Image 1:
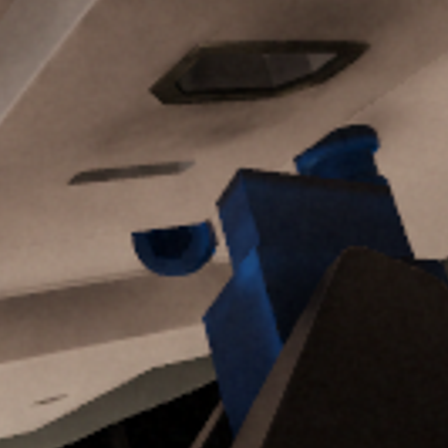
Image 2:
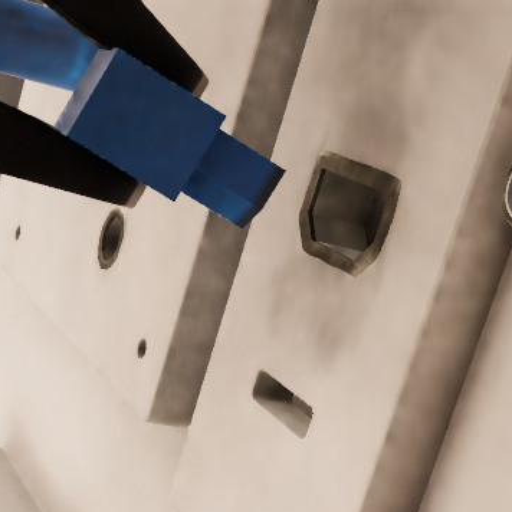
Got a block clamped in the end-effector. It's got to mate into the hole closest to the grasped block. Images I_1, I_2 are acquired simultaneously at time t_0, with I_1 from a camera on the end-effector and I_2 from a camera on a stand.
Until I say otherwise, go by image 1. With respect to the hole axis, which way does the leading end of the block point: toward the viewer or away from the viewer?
away

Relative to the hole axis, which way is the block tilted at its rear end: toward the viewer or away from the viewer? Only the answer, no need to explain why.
toward

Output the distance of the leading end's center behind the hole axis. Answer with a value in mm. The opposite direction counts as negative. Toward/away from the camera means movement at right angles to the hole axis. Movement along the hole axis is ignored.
+0.3
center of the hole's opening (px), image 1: [255, 74]
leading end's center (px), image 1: [297, 203]
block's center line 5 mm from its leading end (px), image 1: [309, 243]
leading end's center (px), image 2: [250, 194]
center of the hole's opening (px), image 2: [342, 215]
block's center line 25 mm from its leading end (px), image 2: [87, 91]
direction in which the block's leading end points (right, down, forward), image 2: [0.84, 0.48, 0.23]
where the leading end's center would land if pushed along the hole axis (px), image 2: [343, 216]
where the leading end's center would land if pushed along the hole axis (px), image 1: [257, 74]

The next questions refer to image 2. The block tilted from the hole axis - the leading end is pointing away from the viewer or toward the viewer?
toward

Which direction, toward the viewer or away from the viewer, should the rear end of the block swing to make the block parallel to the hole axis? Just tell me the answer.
toward
